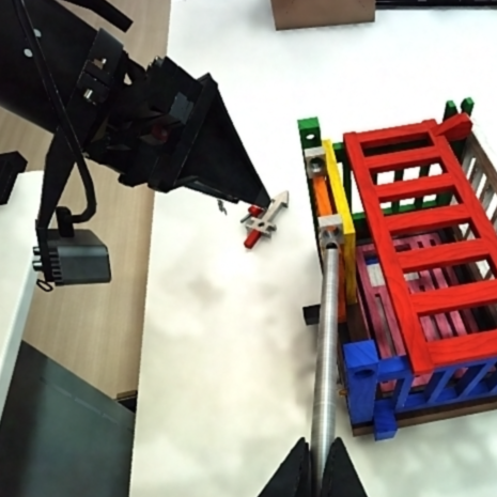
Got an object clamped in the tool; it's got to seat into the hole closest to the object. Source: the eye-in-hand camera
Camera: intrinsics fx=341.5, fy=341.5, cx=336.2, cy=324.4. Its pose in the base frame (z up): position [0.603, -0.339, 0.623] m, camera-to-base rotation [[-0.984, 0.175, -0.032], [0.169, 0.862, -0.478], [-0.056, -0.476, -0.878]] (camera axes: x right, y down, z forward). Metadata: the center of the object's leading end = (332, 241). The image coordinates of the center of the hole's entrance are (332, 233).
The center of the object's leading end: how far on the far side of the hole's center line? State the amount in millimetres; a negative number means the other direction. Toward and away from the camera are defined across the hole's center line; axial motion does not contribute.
-3.7
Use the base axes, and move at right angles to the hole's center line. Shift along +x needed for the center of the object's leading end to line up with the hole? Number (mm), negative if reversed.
-1.3
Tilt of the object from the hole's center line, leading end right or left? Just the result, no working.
right
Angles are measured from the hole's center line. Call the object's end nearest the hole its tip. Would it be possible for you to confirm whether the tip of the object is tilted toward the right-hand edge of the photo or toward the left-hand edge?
It is tilted toward the right-hand edge.
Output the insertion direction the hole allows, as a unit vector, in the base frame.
[0.00, -1.00, -0.01]
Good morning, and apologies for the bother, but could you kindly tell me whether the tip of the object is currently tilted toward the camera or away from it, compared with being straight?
Away
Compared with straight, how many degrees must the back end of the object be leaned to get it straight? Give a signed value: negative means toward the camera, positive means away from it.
+16°
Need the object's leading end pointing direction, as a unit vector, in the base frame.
[-0.16, -0.95, -0.27]
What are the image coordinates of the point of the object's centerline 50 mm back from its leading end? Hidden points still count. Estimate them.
(329, 300)
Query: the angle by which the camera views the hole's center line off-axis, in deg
46 deg
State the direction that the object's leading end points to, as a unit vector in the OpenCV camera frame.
[0.02, -0.72, 0.69]
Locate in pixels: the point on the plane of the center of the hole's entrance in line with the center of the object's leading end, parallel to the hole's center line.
(329, 229)
